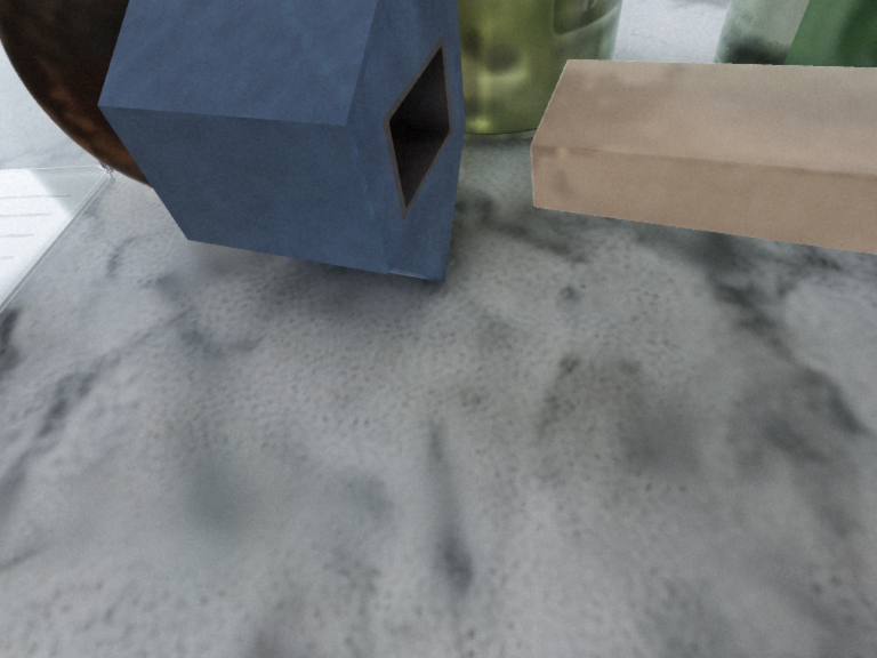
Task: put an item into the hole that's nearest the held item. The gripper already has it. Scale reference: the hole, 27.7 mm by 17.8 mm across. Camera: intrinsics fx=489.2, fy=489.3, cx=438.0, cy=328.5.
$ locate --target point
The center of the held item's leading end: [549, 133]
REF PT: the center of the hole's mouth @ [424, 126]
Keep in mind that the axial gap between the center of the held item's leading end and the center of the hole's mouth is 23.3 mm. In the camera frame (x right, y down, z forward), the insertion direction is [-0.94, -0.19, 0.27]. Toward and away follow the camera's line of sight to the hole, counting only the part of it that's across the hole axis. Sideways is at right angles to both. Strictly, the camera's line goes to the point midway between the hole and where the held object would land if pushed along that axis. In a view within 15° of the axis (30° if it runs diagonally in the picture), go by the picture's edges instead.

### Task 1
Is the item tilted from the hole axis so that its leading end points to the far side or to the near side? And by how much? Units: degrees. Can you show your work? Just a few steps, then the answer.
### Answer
Leading end at [549, 133]
50 mm back along its center line: [872, 160]
If it were straight, that would be at [861, 157]
The difference has a component of 13.7 px to the near side
At about 2.86 px/mm, that's 13.7 / 2.86 = 4.8 mm
Its rear end leans asin(4.8 / 50) = 6° that way, so its leading end points to the far side
=> 6° to the far side
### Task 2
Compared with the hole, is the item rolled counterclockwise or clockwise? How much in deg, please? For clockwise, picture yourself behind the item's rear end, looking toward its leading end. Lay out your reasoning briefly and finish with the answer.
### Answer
Across its leading end, its midline runs from [549, 98] to [550, 164]
Matched to the hole, that would run from [550, 95] to [548, 167]
So it's rolled about 8° counterclockwise
=> 8° counterclockwise
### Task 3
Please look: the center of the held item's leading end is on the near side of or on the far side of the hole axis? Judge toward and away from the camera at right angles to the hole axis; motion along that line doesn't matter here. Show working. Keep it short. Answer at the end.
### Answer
Leading end at [549, 133], hole at [424, 126]
Gap along the axis ≈ 23.3 mm
Pushed straight in, it lands at [433, 124]
Its miss has a component of 9.7 px to the far side
Scale that way ≈ 1.73 px/mm
Offset = 9.7 / 1.73 = 5.6 mm
=> far side
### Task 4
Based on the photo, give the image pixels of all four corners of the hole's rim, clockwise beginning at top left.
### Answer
[441, 45], [449, 130], [406, 209], [388, 121]
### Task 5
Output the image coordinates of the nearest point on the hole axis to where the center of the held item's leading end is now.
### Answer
[545, 136]
